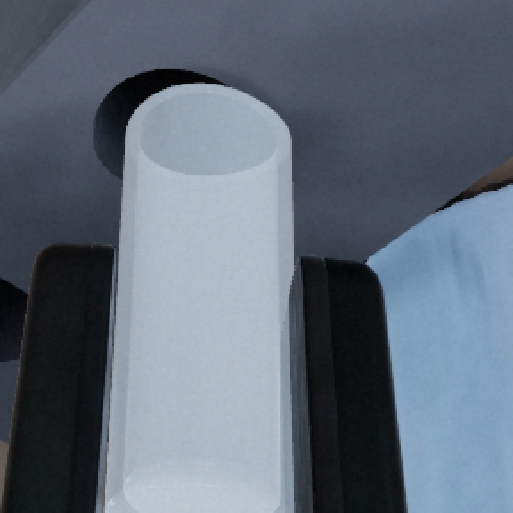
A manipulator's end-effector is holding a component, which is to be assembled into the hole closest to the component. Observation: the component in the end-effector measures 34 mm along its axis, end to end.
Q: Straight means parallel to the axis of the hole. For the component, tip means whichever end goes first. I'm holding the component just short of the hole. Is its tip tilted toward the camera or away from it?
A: Toward the camera.
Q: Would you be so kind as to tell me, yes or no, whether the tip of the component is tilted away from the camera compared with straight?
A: No
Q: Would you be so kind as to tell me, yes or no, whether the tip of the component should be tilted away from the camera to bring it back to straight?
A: Yes
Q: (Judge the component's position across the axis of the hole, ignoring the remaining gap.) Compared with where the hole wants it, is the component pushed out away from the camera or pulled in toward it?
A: Pulled in
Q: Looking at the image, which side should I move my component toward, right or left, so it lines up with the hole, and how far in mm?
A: Left, 2.6 mm
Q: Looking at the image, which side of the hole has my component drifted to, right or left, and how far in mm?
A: Right, 2.6 mm
